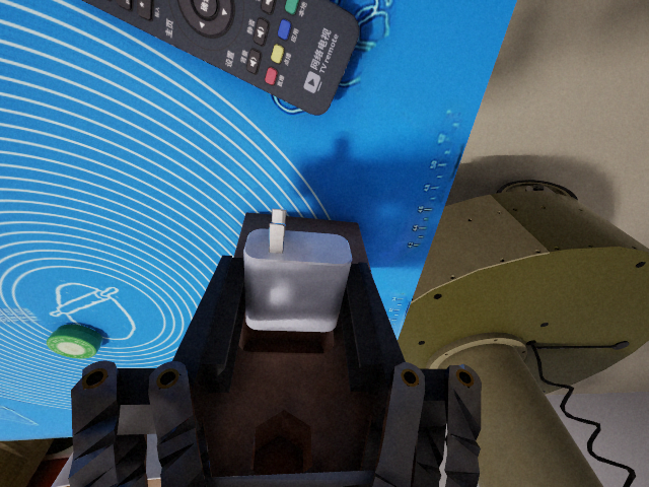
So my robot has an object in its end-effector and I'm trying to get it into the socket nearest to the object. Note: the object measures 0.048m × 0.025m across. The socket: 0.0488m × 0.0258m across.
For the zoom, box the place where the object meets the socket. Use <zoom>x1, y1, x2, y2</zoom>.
<zoom>210, 190, 410, 390</zoom>
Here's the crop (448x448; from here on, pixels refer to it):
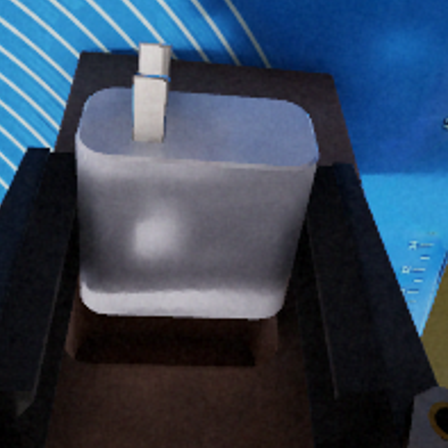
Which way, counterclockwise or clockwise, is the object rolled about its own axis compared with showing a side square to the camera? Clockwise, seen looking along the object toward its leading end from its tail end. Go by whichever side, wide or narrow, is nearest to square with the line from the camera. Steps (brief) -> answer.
Across its leading end, its midline runs from (84, 271) to (281, 278)
Square to the camera, that would run from (85, 266) to (282, 282)
So it's rolled about 3° counterclockwise
So: counterclockwise
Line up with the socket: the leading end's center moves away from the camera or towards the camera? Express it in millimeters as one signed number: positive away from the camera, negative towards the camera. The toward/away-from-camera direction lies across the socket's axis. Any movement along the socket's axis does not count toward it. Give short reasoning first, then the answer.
Leading end at (185, 275), socket at (174, 314)
Gap along the axis ≈ 1.8 mm
Pushed straight in, it lands at (184, 279)
Its miss has a component of 35.4 px away from the camera
Scale that way ≈ 3.54 px/mm
Offset = 35.4 / 3.54 = 10.0 mm
So: -10.0
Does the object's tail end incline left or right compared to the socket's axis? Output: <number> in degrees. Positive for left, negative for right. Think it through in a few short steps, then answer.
Leading end at (185, 275)
50 mm back along its center line: (202, 105)
If it were straight, that would be at (207, 116)
The difference has a component of 5.6 px left
At about 5.07 px/mm, that's 5.6 / 5.07 = 1.1 mm
Its tail end leans asin(1.1 / 50) = 1° that way, so its leading end points right
So: 1
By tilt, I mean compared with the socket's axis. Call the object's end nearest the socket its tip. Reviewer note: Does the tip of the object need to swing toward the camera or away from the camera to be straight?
The tip needs to swing 4° away from the camera.
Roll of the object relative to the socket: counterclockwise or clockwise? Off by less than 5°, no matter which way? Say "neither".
neither
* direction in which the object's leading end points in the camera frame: [-0.13, 0.82, 0.56]
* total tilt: 5°
